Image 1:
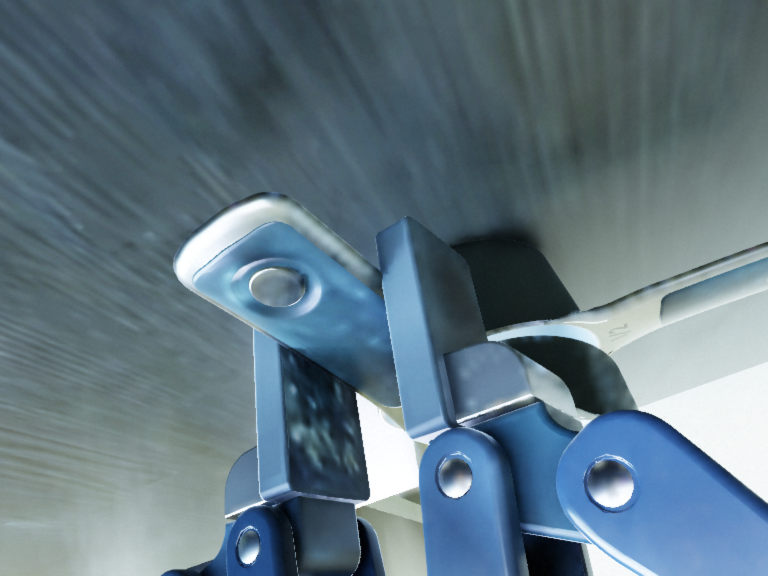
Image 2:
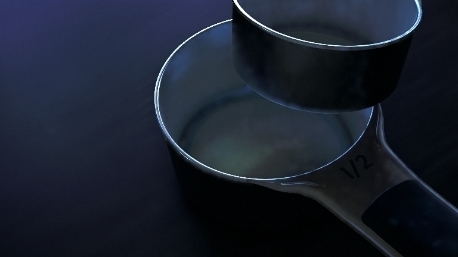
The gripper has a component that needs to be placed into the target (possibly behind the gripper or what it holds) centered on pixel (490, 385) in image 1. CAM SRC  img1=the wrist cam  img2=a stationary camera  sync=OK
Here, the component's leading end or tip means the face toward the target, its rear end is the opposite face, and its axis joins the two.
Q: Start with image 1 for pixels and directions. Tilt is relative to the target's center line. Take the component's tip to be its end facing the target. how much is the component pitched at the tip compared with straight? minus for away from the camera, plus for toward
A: -14°
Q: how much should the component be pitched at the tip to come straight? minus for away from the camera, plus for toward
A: +14°
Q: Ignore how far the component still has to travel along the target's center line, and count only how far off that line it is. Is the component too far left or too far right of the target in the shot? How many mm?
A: Right, 7.6 mm
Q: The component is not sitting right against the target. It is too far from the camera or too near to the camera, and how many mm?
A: Too near to the camera, by 14.0 mm.
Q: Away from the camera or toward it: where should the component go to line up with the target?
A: Away from it
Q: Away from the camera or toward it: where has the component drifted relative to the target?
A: Toward it
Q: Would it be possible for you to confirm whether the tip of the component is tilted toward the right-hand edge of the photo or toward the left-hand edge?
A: It is tilted toward the right-hand edge.
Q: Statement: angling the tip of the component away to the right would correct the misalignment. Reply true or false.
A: false
